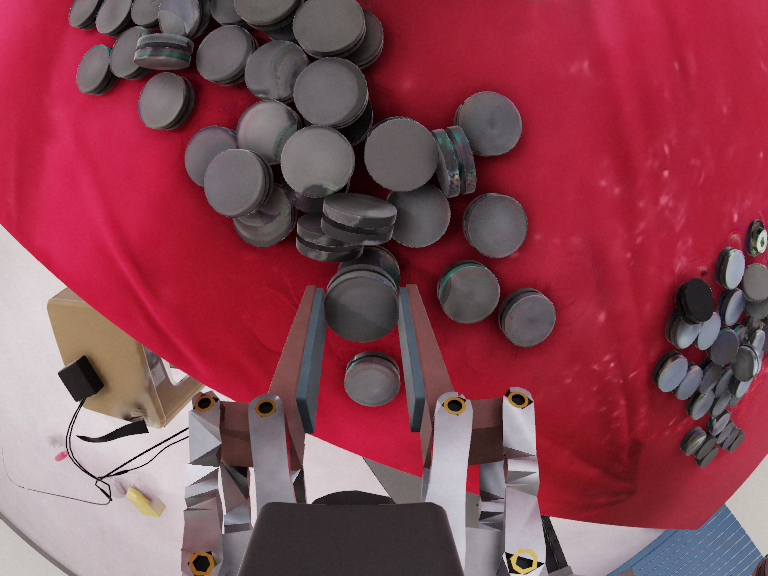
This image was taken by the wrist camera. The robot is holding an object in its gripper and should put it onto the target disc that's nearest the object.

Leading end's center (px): (361,297)
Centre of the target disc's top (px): (368,280)
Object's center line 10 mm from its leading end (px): (361,307)
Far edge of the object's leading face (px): (357,327)
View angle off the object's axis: 27.5°
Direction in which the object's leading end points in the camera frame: [-0.06, -0.44, 0.90]
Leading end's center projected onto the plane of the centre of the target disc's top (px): (364,283)
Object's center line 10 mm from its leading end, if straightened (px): (360,305)
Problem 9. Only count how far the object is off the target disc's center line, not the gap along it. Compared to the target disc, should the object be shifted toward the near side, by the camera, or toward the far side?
Toward the near side, 1.9 mm.
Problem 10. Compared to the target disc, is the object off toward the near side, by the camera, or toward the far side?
Toward the far side, 1.9 mm.
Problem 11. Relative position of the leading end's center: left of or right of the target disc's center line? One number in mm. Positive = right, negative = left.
-1.8
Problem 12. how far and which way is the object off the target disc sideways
1.8 mm left
